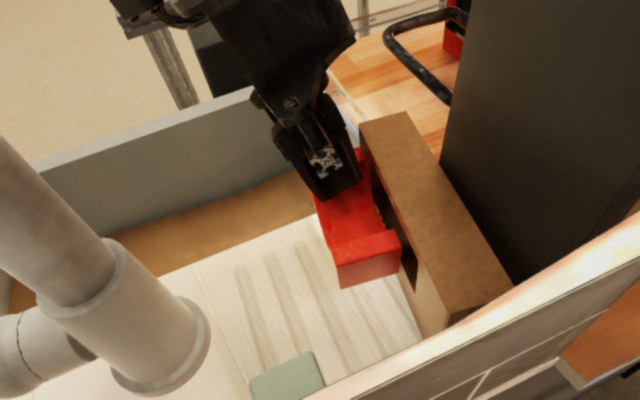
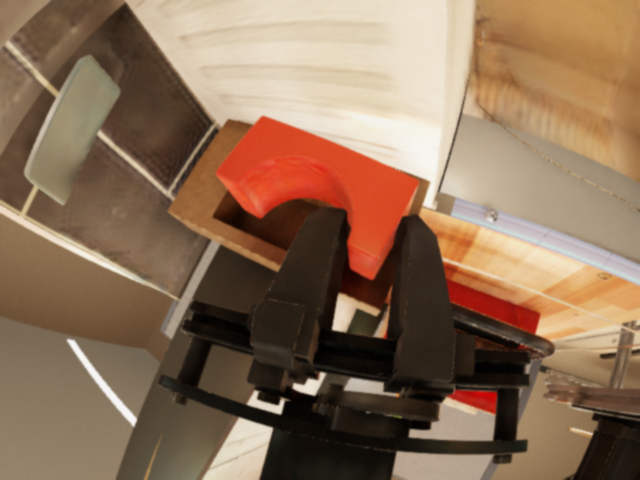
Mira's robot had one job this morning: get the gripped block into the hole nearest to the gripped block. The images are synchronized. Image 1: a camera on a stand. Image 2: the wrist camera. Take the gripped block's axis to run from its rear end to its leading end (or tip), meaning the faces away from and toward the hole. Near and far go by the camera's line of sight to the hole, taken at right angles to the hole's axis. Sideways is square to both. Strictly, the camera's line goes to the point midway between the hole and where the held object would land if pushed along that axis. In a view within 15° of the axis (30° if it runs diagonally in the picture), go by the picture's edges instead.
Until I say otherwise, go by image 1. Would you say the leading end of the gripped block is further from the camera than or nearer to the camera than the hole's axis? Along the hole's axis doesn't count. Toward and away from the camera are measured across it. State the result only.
further

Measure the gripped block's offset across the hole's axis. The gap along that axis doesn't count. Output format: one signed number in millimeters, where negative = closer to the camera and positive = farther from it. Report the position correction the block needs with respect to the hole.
-12
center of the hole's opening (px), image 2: (286, 212)
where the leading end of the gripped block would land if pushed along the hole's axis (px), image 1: (381, 207)
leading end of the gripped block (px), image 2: (321, 213)
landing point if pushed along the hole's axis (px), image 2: (322, 214)

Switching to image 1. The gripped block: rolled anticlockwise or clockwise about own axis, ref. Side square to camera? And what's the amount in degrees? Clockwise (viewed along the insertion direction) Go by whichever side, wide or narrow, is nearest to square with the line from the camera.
anticlockwise, 30°
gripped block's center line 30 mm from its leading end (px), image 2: (310, 173)
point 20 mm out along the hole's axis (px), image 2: (274, 189)

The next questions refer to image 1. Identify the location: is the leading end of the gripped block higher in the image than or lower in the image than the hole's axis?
higher

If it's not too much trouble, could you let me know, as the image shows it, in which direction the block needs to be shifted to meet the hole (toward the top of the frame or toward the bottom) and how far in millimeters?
Toward the bottom of the frame, 9 mm
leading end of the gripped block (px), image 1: (379, 207)
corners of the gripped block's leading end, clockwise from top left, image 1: (359, 145), (402, 247), (399, 273), (360, 178)
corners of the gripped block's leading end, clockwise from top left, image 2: (280, 158), (406, 219), (372, 281), (243, 209)
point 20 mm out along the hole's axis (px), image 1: (350, 234)
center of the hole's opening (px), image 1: (391, 223)

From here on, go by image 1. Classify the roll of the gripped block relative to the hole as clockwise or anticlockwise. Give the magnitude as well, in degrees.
clockwise, 6°

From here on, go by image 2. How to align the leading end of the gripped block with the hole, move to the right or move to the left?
left

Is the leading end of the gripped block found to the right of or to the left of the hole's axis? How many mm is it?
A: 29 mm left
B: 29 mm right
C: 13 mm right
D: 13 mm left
C

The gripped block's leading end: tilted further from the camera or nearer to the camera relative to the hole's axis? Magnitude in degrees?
0°
